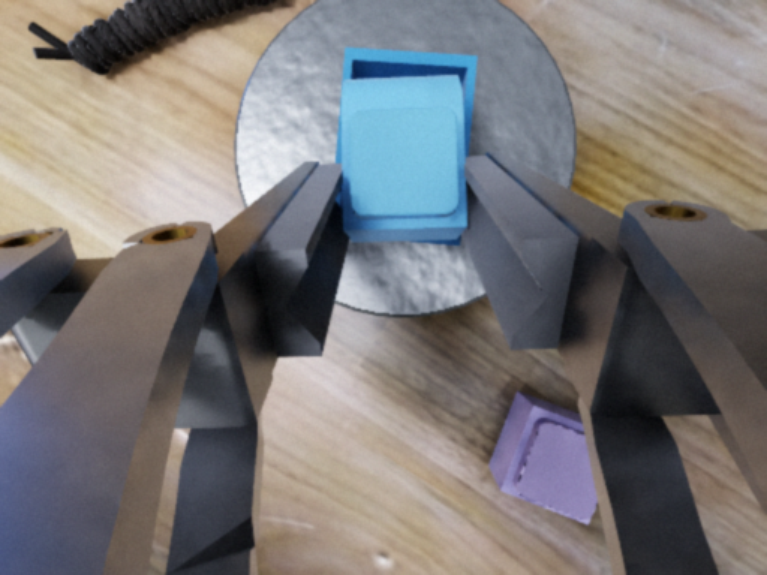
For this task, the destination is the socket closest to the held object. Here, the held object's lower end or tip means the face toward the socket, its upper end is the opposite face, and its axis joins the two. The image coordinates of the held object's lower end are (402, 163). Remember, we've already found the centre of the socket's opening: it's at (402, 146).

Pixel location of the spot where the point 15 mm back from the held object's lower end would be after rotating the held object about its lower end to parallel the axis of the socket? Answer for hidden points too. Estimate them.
(402, 146)
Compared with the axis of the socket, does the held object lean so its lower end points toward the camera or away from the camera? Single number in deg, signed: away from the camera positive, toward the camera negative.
-3
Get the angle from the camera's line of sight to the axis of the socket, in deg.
19
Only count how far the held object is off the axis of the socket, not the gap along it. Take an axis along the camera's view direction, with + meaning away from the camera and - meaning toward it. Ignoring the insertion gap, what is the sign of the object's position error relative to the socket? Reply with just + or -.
-
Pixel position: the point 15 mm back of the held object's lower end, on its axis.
(402, 143)
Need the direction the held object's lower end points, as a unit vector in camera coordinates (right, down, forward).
[0.04, 0.05, 1.00]
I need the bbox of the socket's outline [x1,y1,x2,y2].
[338, 59, 467, 233]
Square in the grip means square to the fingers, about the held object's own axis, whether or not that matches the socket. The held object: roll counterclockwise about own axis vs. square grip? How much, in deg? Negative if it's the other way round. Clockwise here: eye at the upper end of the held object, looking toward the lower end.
-1
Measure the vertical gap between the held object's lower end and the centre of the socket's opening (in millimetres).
7.4
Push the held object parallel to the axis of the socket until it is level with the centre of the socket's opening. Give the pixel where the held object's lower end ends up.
(402, 170)
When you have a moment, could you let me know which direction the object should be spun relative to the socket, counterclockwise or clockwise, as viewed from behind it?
Clockwise
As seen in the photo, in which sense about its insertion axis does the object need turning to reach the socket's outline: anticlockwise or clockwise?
clockwise
